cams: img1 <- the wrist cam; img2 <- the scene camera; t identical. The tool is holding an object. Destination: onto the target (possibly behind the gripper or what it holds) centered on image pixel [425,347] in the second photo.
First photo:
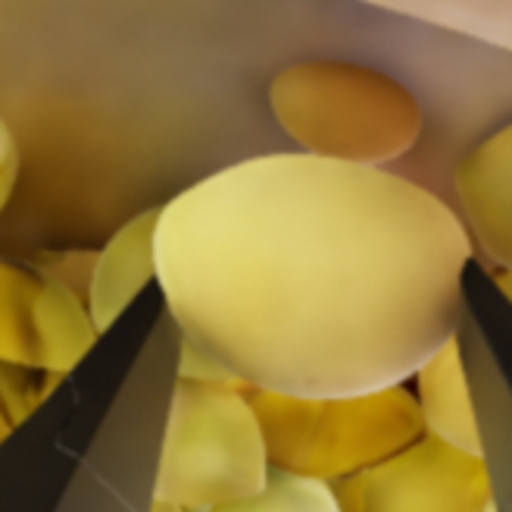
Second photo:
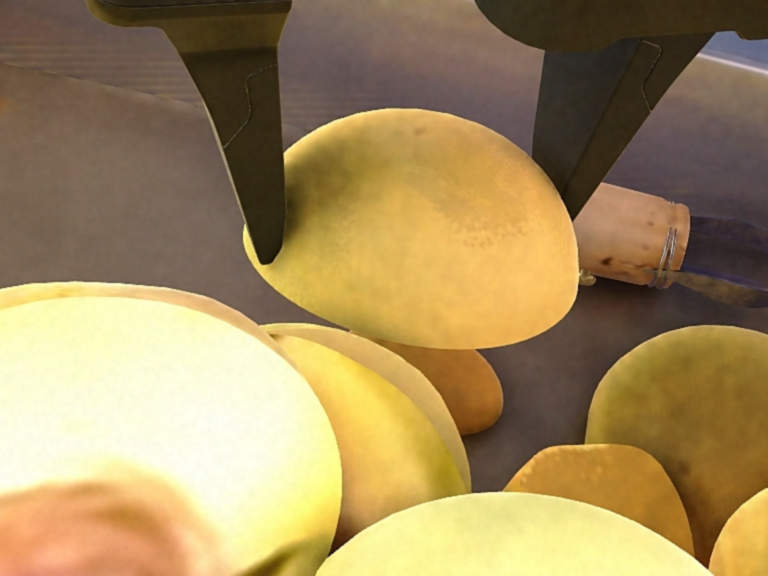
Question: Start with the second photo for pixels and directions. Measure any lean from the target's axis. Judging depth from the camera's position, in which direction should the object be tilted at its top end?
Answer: Toward the camera's position
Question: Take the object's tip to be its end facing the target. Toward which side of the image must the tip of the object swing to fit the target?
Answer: Left
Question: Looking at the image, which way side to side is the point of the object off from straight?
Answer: Right
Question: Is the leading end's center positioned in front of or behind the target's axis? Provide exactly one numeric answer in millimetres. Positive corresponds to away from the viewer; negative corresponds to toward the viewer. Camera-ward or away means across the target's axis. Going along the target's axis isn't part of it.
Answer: -4.5
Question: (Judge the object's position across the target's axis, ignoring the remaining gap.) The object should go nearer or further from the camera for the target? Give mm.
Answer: Further, 4.5 mm.
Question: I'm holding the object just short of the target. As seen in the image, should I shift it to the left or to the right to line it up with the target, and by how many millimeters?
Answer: To the right, 8.2 mm
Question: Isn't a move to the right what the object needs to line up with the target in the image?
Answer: Yes
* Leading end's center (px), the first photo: (316, 261)
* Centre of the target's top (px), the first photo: (349, 147)
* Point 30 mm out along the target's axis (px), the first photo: (359, 256)
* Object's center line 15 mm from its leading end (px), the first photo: (318, 320)
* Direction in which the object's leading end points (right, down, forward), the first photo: [-0.03, -0.69, 0.73]
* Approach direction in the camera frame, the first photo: [-0.04, -0.78, 0.63]
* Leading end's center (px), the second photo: (410, 255)
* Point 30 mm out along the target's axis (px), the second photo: (451, 252)
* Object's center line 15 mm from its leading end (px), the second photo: (420, 195)
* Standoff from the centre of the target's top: 30.6 mm
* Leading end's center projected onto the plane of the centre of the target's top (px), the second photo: (386, 352)
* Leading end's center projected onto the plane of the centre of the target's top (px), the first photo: (310, 150)
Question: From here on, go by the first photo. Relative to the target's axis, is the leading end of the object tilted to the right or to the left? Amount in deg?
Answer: 0°
